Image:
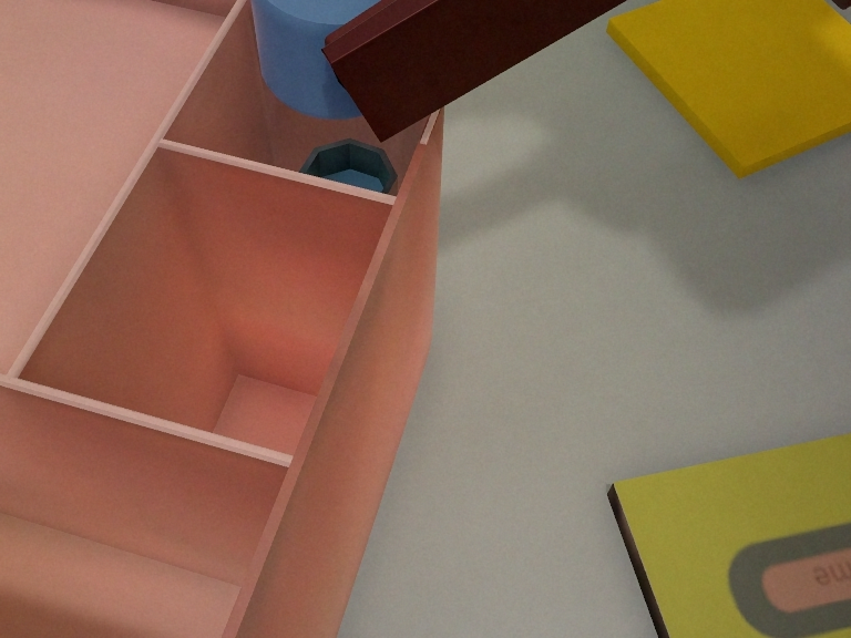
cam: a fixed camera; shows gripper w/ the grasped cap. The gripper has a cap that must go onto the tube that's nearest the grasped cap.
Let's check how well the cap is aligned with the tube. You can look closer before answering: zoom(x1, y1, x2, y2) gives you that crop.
zoom(160, 0, 470, 310)
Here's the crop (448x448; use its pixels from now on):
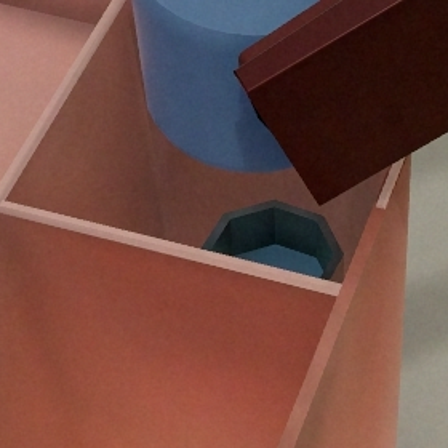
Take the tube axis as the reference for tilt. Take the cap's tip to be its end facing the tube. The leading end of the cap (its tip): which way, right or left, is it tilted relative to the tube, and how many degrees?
Left, 3.4°
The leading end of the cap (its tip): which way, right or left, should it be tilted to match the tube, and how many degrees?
Right, 3.4°
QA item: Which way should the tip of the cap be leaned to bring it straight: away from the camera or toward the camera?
The tip should be leaned 2.2° away from the camera.
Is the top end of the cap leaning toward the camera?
No
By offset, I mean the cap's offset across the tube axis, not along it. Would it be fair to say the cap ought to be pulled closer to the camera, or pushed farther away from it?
pushed
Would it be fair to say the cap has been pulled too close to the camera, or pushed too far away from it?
pulled
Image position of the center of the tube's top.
(271, 252)
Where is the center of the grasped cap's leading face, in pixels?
(250, 106)
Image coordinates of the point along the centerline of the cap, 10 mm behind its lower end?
(251, 41)
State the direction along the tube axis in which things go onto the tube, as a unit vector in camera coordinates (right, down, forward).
[-0.04, 0.53, 0.85]
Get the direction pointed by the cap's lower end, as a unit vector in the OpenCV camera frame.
[-0.09, 0.56, 0.82]
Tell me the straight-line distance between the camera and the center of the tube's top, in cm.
19.7 cm
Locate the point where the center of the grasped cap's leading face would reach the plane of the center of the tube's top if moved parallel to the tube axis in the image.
(260, 256)
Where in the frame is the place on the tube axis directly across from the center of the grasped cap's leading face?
(263, 101)
